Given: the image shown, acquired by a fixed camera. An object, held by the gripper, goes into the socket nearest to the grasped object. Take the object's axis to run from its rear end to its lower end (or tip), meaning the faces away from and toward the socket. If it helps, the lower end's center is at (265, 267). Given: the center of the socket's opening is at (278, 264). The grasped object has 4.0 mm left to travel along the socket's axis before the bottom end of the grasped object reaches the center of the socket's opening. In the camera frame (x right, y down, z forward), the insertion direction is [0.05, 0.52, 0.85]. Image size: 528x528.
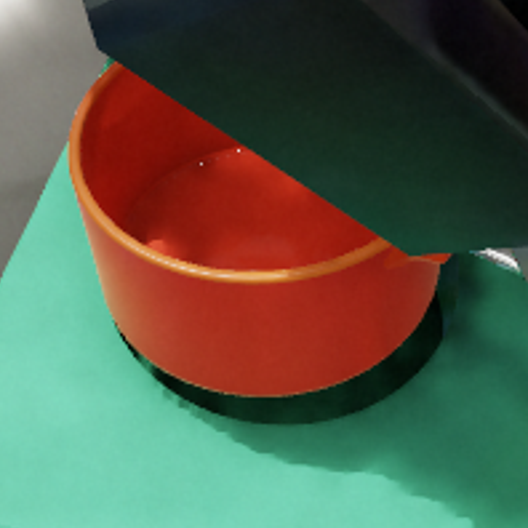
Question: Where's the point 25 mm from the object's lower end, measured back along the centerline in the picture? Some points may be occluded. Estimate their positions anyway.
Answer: (261, 165)
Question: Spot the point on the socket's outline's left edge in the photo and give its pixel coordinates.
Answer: (100, 254)
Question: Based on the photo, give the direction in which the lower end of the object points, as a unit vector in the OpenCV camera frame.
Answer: [0.10, 0.63, 0.77]
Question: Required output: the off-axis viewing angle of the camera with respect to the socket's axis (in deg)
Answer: 34°
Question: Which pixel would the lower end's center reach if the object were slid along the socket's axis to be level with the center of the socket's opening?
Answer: (264, 279)
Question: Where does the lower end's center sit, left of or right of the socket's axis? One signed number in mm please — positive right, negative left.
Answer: -2.3
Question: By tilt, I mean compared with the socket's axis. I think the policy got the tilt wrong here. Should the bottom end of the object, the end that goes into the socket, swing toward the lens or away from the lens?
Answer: away
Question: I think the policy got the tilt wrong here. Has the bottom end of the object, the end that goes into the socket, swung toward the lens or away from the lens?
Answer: toward
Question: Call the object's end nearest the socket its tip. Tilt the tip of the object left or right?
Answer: Left
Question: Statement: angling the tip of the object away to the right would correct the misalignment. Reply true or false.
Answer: false
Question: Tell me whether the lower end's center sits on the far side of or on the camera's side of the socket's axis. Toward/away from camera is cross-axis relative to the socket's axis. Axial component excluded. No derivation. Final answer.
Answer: camera's side
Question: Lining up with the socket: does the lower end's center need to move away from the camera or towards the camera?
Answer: away
